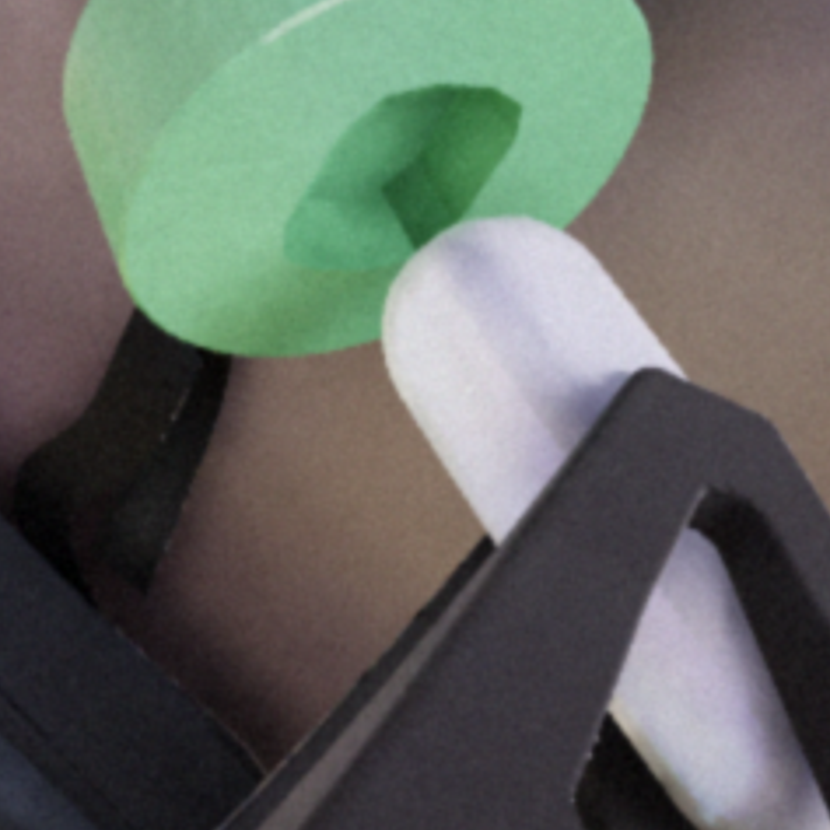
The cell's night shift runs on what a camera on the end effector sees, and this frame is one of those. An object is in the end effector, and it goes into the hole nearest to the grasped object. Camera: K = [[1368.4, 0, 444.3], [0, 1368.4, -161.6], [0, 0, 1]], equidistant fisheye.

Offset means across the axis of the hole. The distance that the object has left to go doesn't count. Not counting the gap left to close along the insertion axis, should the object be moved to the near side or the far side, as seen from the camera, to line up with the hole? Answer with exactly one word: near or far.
near
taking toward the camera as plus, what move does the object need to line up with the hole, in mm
+2 mm
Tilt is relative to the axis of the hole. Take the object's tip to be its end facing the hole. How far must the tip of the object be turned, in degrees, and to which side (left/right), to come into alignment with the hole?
4 degrees, right
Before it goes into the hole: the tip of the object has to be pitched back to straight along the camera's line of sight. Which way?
Away from the lens
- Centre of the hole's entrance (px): [402, 183]
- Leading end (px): [443, 249]
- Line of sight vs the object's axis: 64°
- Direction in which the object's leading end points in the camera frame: [-0.50, -0.58, 0.64]
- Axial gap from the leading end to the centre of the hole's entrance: 8 mm
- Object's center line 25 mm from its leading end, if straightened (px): [559, 445]
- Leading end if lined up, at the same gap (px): [435, 240]
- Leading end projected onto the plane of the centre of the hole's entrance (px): [410, 192]
